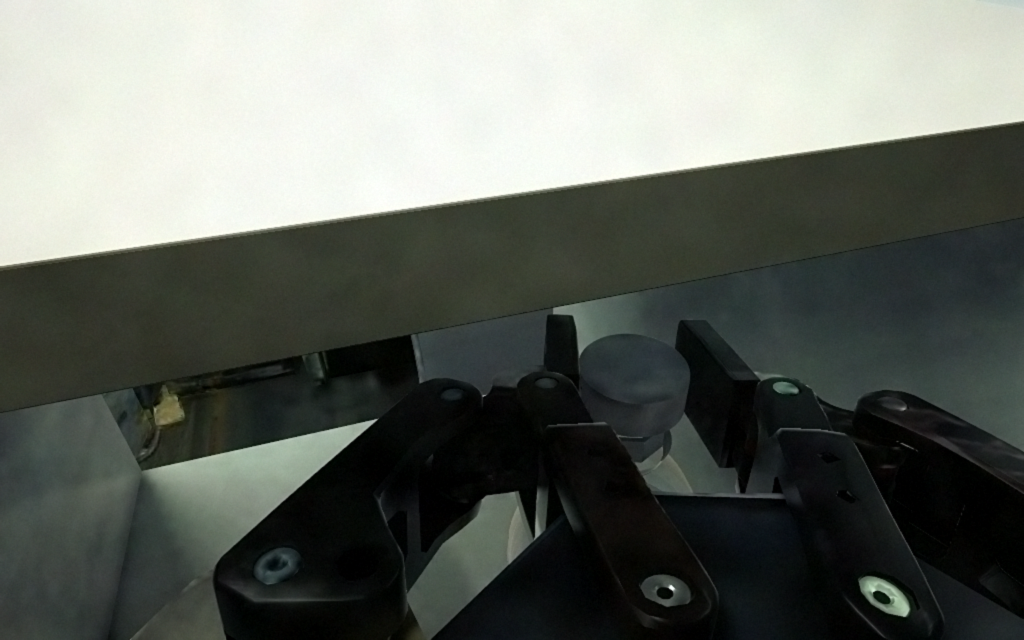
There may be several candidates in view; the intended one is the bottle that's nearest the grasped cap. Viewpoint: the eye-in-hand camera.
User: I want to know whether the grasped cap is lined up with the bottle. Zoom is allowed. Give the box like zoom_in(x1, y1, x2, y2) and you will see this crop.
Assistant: zoom_in(580, 300, 750, 470)
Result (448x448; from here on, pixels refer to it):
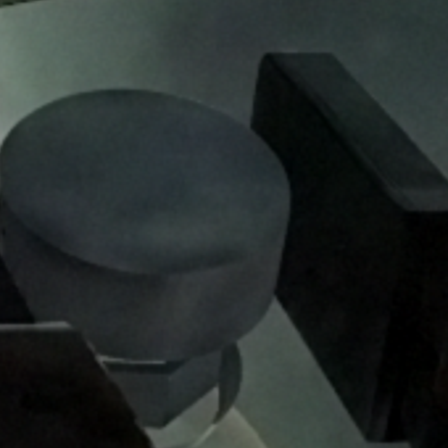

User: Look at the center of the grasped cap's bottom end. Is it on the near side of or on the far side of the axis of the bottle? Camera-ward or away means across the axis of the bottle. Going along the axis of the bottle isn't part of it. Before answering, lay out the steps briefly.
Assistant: Leading end at [130, 260], bottle at [117, 298]
Gap along the axis ≈ 9.0 mm
Pushed straight on, it lands at [121, 327]
Its miss has a component of 28.1 px to the near side
Scale that way ≈ 6.8 px/mm
Offset = 28.1 / 6.8 = 4.1 mm
=> Near side

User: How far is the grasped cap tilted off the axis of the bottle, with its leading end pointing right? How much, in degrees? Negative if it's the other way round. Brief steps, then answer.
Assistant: Leading end at [130, 260]
10 mm back along its center line: [140, 181]
If it were straight, that would be at [140, 182]
The difference has a component of 0.5 px right
At about 10.81 px/mm, that's 0.5 / 10.81 = 0.0 mm
Its upper end leans asin(0.0 / 10) = 0° that way
=> 0
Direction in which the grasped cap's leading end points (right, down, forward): [0.01, 0.82, 0.58]
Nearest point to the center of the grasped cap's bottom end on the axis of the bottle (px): [125, 232]
